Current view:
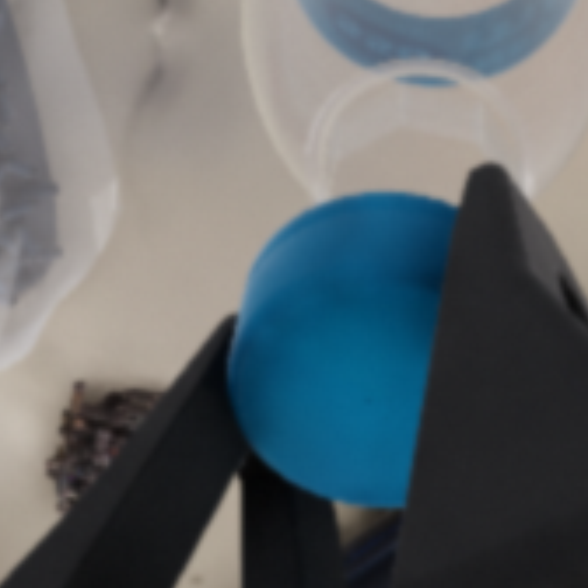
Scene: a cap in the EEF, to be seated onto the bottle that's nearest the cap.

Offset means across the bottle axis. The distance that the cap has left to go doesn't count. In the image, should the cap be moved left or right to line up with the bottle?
Right
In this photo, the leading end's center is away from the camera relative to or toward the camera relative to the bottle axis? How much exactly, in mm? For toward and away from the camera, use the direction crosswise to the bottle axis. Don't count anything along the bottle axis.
Away, 2.3 mm
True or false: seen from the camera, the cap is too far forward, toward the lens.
False
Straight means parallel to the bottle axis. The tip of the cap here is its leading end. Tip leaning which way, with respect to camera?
Toward the camera.
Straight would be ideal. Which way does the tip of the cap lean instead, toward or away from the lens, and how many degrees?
Toward the lens, 6°
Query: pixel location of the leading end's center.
(390, 312)
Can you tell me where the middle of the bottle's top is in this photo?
(416, 214)
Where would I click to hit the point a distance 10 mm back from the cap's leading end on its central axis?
(384, 371)
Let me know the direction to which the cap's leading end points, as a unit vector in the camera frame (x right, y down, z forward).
[0.01, -0.46, 0.89]
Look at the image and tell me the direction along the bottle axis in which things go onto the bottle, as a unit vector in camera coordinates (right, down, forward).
[0.00, -0.36, 0.93]
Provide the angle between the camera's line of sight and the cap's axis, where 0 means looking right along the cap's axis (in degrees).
38 deg
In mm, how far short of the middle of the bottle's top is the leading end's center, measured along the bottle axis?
19.2 mm
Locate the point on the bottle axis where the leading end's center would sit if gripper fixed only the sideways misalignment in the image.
(411, 295)
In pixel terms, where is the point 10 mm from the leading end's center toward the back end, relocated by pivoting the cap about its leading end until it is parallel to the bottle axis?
(385, 363)
